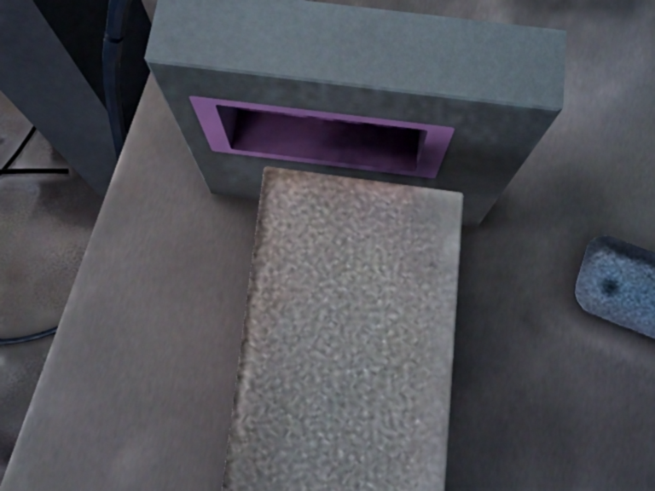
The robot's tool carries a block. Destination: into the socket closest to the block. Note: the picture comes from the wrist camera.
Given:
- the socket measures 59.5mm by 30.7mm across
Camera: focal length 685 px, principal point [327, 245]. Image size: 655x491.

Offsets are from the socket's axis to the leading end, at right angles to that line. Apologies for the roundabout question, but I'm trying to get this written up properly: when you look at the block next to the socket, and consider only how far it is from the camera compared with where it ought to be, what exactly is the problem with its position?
It's too close to the camera
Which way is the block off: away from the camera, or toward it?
toward
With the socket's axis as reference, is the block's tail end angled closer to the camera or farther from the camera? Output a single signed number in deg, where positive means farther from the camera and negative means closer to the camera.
+3
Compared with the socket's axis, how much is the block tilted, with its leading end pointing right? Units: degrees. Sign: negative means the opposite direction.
0
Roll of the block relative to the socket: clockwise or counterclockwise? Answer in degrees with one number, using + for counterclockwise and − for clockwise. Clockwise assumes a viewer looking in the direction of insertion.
-1
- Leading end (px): [361, 192]
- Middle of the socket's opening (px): [322, 140]
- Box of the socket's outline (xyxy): [215, 104, 428, 171]
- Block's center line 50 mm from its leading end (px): [338, 366]
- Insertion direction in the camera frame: [0.13, -0.96, 0.26]
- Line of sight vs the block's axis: 73°
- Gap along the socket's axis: 15.3 mm
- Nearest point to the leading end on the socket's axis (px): [314, 188]
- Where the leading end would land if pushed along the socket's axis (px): [367, 144]
